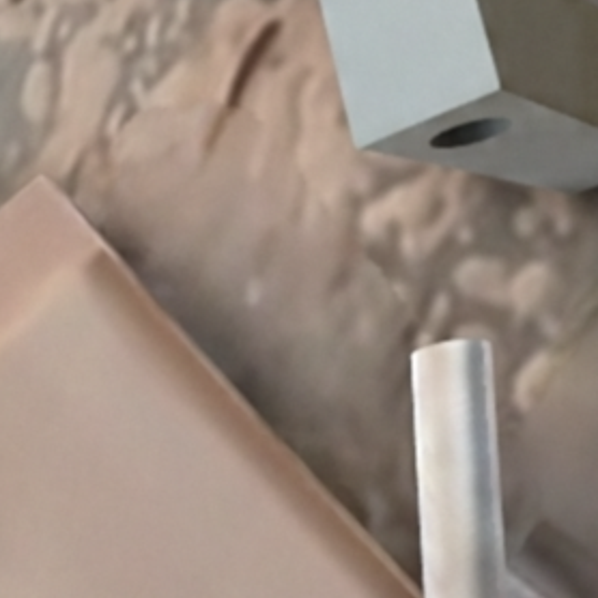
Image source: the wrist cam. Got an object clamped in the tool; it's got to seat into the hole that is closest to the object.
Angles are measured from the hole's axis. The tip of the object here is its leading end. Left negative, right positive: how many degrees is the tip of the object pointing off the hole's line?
10°
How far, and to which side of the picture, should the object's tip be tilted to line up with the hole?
10° to the left
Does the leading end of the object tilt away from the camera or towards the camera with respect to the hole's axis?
away
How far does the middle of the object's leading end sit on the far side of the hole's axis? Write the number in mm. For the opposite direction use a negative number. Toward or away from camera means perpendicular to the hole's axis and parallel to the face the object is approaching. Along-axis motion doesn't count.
-2.4
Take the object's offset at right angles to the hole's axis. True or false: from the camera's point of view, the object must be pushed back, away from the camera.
True
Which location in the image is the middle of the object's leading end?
[451, 346]
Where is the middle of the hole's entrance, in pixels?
[470, 133]
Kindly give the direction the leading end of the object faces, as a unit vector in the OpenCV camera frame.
[-0.07, -0.98, 0.20]
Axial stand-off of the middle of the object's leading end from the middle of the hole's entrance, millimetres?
28.5 mm
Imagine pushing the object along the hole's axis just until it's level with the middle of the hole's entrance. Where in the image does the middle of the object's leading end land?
[400, 146]
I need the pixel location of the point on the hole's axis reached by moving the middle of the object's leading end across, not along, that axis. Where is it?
[522, 329]
